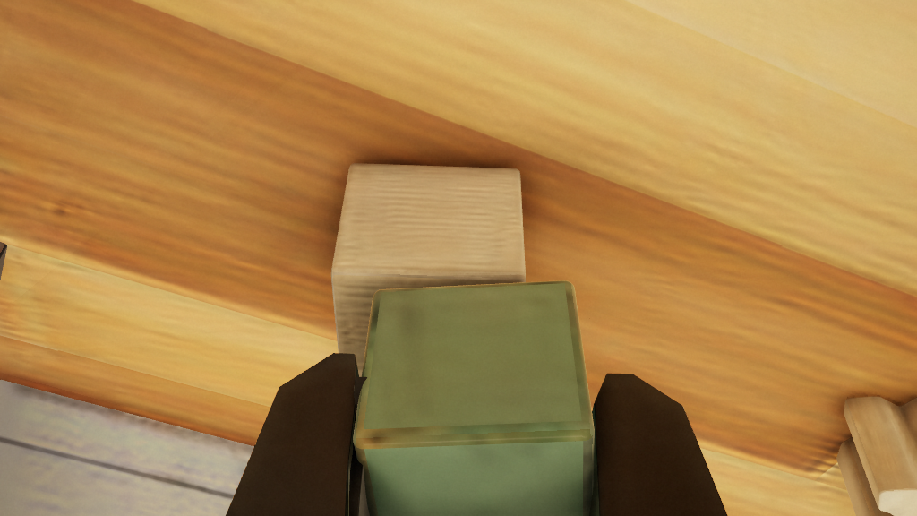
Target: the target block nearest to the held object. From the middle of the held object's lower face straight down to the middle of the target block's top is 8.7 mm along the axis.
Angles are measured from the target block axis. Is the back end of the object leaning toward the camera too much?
Yes
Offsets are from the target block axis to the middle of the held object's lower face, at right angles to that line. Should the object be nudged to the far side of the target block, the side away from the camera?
Yes
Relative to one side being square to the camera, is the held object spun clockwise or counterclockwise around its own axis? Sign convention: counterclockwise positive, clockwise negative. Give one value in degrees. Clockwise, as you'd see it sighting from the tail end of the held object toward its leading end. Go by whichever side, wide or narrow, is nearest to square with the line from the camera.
3.9
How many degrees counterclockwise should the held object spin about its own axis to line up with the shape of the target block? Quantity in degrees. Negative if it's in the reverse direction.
-6.4
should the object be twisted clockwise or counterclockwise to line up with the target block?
clockwise
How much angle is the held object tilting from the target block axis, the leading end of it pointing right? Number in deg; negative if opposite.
0.4
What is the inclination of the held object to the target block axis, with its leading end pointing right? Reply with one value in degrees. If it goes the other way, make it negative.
0.4
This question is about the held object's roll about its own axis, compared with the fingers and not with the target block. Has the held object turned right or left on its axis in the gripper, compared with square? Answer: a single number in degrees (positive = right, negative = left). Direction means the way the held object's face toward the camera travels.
-5.6
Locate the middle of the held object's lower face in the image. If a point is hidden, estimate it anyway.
[479, 357]
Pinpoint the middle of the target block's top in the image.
[427, 341]
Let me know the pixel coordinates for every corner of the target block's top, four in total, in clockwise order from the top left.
[328, 273], [527, 279], [513, 399], [340, 394]
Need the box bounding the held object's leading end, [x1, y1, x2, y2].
[371, 275, 574, 427]
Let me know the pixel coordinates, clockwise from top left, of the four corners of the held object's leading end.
[371, 285], [574, 275], [574, 420], [397, 427]
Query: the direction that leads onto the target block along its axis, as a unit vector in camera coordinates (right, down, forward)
[0.02, -0.68, 0.73]
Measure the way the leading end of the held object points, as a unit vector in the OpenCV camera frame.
[0.02, -0.61, 0.80]
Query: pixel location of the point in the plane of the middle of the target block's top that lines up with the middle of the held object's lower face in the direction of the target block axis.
[479, 315]
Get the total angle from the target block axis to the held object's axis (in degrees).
5.9
